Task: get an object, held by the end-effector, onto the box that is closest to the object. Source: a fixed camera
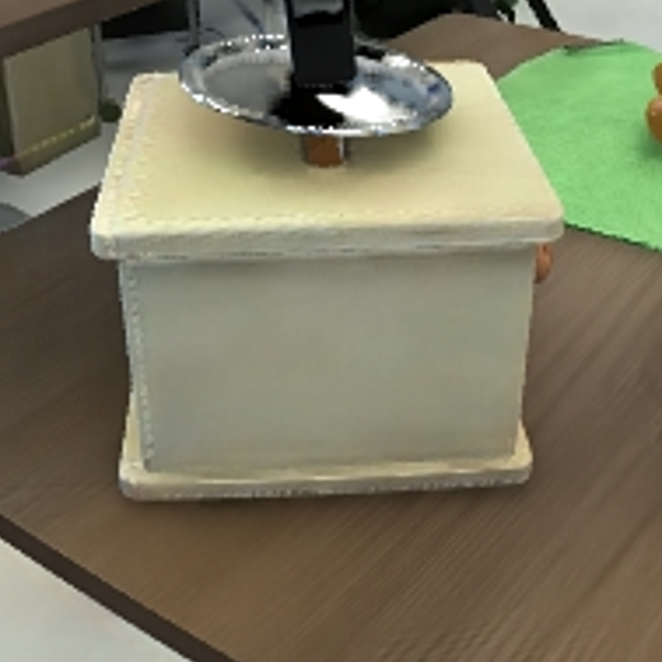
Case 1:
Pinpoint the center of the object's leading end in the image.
[316, 86]
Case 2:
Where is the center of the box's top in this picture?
[317, 132]
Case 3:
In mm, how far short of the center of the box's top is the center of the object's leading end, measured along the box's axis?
17.4 mm
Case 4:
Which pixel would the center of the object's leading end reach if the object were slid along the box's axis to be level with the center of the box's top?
[317, 131]
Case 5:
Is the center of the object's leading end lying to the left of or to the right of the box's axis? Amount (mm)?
0.2 mm left
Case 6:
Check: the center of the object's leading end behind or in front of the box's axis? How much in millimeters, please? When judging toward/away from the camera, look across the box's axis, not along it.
Can't tell exactly from this view: somewhere between 11.0 mm in front and 3.0 mm behind. A closer look or another angle would help.
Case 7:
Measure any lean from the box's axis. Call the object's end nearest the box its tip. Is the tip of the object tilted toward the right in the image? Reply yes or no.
no
